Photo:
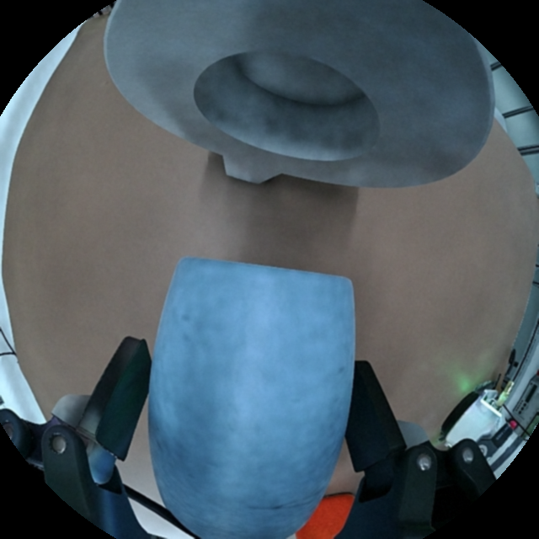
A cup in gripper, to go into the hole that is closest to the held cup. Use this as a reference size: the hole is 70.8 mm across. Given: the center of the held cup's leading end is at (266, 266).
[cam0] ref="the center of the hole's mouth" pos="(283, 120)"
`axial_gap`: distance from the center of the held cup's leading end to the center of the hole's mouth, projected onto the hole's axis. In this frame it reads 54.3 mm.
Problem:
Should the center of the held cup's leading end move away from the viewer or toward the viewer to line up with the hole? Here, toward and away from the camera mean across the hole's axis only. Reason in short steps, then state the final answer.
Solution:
Leading end at (266, 266), hole at (283, 120)
Gap along the axis ≈ 54.3 mm
Pushed straight in, it lands at (307, 114)
Its miss has a component of 12.2 px toward the viewer
Scale that way ≈ 1.4 px/mm
Offset = 12.2 / 1.4 = 8.7 mm
Answer: Away

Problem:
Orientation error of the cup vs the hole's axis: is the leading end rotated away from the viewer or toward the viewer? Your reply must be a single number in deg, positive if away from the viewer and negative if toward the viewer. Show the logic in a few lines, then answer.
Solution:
If it were straight, the cup would be seen about 98° from end-on
It's seen about 90° from end-on
Its tail end leans 98 - 90 = 8° toward the viewer, so its leading end points away from the viewer
Answer: 8

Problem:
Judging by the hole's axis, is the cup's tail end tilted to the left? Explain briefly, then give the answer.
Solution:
Leading end at (266, 266)
50 mm back along its center line: (248, 404)
If it were straight, that would be at (233, 390)
The difference has a component of 16.1 px to the right
At about 2.66 px/mm, that's 16.1 / 2.66 = 6.1 mm
Its tail end leans asin(6.1 / 50) = 7° that way, so its leading end points to the left
Answer: No
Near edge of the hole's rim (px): (297, 54)
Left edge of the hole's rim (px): (196, 106)
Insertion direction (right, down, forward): [0.26, -0.96, -0.14]
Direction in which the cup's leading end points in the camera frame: [0.13, -0.99, -0.01]
